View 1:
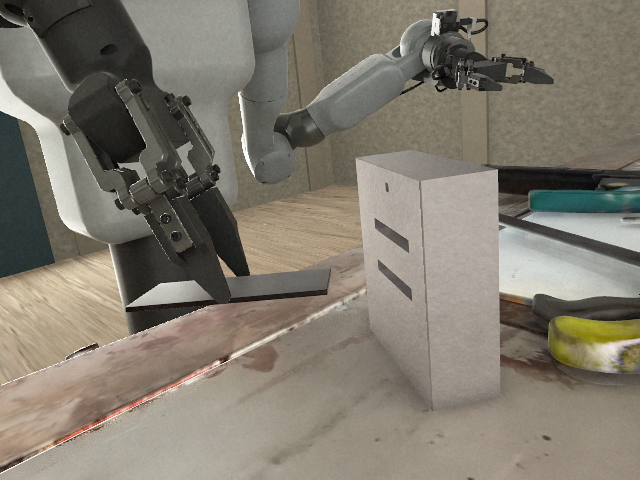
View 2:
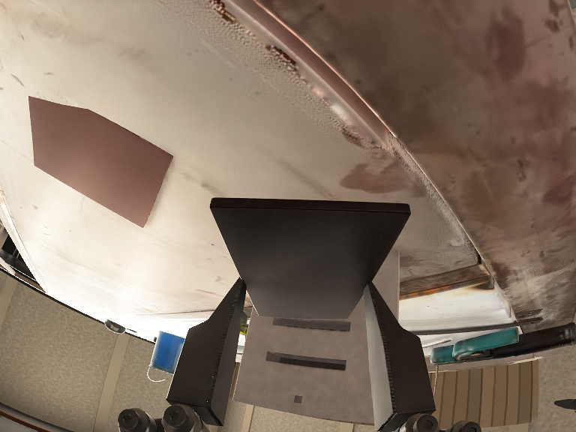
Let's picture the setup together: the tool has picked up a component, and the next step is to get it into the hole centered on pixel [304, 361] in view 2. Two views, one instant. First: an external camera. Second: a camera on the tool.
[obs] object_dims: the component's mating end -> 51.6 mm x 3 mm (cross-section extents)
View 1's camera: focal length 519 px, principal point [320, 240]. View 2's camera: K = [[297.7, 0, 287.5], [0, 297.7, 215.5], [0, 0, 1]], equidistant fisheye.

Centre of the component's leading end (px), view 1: [329, 280]
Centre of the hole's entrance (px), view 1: [390, 234]
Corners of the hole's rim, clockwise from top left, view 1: [374, 217], [408, 240], [409, 253], [375, 228]
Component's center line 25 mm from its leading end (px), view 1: [286, 284]
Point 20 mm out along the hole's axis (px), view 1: [356, 239]
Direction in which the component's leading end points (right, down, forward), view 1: [0.99, -0.10, -0.08]
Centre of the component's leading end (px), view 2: [303, 316]
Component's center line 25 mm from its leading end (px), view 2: [304, 304]
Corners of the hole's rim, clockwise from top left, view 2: [267, 351], [346, 360], [345, 370], [265, 360]
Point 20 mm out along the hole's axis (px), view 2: [296, 357]
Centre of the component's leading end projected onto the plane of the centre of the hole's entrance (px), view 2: [316, 330]
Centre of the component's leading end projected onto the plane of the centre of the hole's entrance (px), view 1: [390, 269]
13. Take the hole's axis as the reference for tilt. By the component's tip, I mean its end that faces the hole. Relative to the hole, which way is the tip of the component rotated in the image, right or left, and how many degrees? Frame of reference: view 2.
Left, 15 degrees
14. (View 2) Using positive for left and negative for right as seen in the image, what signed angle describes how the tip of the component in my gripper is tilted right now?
15°
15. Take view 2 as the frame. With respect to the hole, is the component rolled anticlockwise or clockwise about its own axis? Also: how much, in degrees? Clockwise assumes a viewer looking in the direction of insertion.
7° anticlockwise
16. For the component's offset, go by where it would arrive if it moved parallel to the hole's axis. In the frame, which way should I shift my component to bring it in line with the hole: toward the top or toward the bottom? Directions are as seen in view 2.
bottom
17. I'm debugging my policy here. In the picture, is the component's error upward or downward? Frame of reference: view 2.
Upward
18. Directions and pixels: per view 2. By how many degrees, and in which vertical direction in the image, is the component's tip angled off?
2° up
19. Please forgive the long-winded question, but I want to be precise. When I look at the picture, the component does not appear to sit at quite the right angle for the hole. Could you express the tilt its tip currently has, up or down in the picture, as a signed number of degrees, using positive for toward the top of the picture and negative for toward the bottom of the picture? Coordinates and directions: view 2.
+2°
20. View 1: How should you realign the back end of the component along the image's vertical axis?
Tilt it down
